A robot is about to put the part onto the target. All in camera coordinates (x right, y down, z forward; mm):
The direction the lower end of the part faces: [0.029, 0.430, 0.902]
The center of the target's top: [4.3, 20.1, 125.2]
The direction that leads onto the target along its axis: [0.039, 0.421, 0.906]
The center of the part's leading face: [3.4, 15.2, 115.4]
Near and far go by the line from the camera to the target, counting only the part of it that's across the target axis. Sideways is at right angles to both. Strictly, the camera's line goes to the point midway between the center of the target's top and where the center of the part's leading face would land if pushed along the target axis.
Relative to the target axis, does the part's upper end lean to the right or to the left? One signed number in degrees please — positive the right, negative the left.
0.6

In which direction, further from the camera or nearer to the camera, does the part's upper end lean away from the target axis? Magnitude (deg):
0.5° further

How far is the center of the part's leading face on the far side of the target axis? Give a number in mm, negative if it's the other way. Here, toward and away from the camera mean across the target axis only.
0.3
